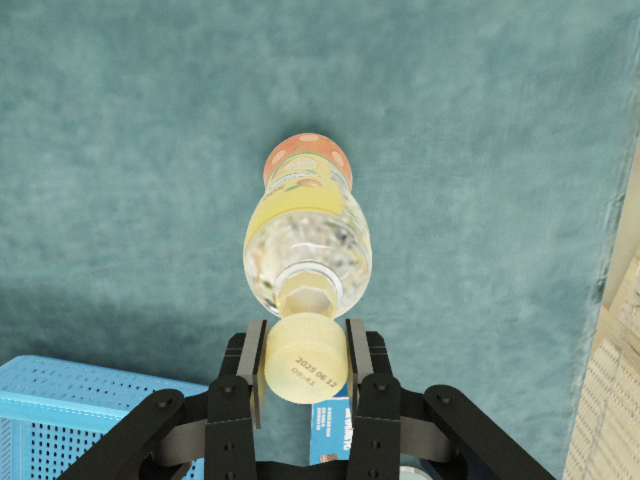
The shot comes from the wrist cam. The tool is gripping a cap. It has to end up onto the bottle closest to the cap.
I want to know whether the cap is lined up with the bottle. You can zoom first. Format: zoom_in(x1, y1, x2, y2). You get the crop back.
zoom_in(210, 240, 370, 400)
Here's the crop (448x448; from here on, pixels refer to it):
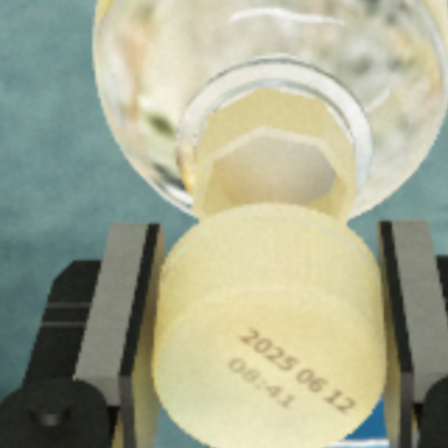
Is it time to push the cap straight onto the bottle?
No. Swing the cap's back end 5° towards the camera, pivoting on its leading end. Then guide it straight on.
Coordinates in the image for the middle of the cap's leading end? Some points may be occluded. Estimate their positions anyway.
[270, 291]
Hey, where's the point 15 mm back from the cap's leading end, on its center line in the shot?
[269, 369]
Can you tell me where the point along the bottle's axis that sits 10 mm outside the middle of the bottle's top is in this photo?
[274, 235]
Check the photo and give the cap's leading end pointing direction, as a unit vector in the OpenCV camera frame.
[-0.02, -0.48, 0.88]
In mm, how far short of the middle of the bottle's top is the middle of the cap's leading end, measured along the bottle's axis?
24 mm
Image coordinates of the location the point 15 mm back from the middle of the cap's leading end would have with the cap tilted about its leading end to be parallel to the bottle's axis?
[270, 361]
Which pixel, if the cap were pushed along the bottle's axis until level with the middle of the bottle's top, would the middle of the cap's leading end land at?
[270, 200]
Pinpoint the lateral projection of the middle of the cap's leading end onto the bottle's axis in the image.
[274, 290]
